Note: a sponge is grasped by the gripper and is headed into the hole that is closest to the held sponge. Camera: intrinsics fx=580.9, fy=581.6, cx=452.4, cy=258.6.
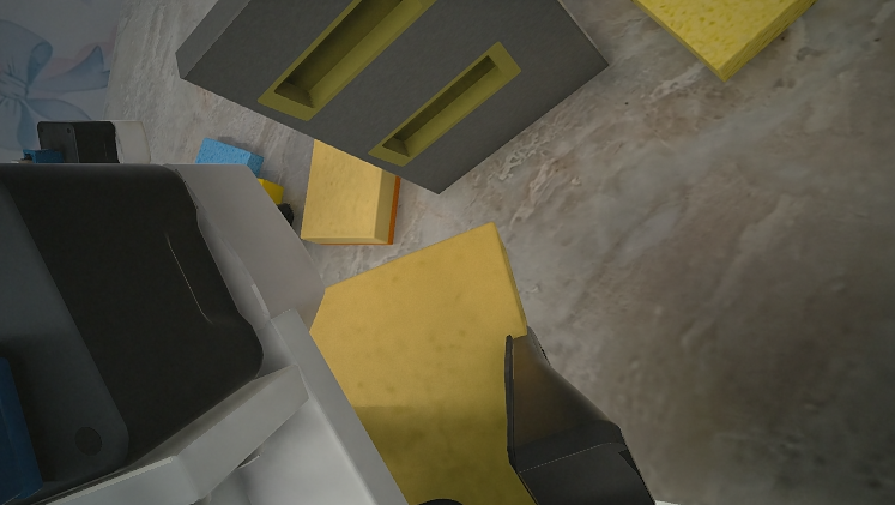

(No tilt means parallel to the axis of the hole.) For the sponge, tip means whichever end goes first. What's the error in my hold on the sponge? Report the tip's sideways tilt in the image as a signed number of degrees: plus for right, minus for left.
6°

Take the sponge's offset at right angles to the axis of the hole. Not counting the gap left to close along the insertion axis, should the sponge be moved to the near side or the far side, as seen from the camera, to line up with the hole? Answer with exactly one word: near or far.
near

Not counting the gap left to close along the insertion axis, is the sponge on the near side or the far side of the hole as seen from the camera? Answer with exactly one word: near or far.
far

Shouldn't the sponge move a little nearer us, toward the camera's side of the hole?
Yes

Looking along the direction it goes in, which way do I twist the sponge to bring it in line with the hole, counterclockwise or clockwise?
Twist it 16° counterclockwise.

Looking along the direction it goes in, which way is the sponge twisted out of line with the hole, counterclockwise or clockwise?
It's twisted 16° clockwise out of line.

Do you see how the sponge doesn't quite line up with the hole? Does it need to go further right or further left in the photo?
It needs to go further right.

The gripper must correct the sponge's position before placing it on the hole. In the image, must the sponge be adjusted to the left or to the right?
To the right

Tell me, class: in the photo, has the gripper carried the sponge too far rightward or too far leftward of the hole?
It has carried it too far leftward.
